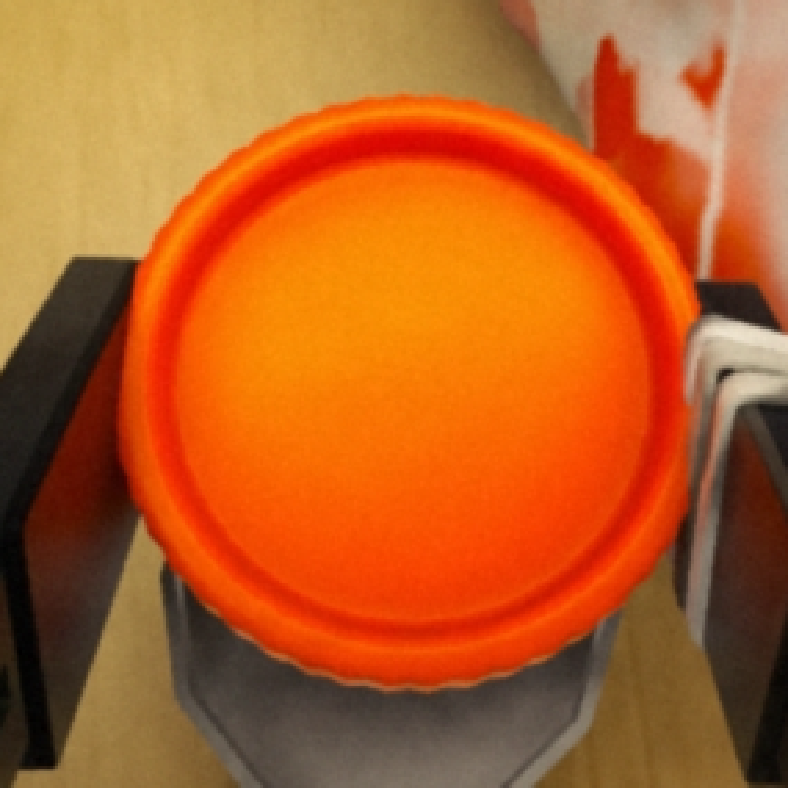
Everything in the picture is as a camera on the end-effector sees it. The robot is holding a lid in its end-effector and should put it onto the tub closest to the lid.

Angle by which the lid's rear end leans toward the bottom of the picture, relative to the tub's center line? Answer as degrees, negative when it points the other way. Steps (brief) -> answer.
Lower end at (413, 389)
10 mm back along its center line: (415, 363)
If it were straight, that would be at (414, 365)
The difference has a component of 2.5 px toward the top of the picture
At about 11.81 px/mm, that's 2.5 / 11.81 = 0.2 mm
Its rear end leans asin(0.2 / 10) = 1° that way, so its lower end points toward the bottom of the picture
=> -1
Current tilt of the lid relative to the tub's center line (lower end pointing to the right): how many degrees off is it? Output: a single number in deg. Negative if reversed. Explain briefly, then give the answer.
Lower end at (413, 389)
10 mm back along its center line: (415, 363)
If it were straight, that would be at (414, 365)
The difference has a component of 1.5 px to the right
At about 12.05 px/mm, that's 1.5 / 12.05 = 0.1 mm
Its rear end leans asin(0.1 / 10) = 1° that way, so its lower end points to the left
=> -1
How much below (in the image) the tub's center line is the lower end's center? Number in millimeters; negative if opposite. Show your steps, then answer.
Lower end at (413, 389), tub at (392, 590)
Gap along the axis ≈ 14.3 mm
Pushed straight on, it lands at (412, 417)
Its miss has a component of 172.9 px toward the top of the picture
Scale that way ≈ 10.11 px/mm
Offset = 172.9 / 10.11 = 17.1 mm
=> -17.1
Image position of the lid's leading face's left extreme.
(127, 387)
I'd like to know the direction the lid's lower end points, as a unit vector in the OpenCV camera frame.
[-0.04, 0.33, 0.94]
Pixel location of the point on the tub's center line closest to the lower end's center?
(390, 584)
